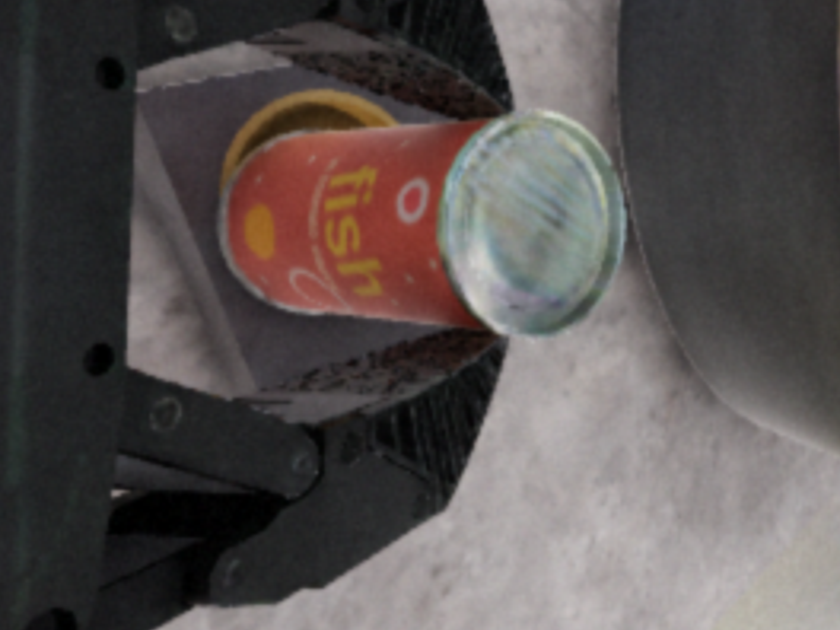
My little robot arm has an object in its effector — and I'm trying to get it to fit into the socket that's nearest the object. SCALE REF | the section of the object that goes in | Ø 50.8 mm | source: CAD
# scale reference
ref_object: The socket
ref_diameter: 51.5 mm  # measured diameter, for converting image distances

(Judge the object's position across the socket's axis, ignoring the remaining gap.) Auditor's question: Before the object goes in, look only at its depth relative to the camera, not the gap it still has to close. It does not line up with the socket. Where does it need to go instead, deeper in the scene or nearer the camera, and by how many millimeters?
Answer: Deeper in the scene, 3.9 mm
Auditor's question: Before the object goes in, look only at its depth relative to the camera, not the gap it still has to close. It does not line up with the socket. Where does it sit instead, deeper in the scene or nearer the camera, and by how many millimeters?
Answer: Nearer the camera, 3.9 mm
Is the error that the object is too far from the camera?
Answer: No
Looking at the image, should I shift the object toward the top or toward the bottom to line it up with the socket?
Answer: Shift it toward the top of the image.
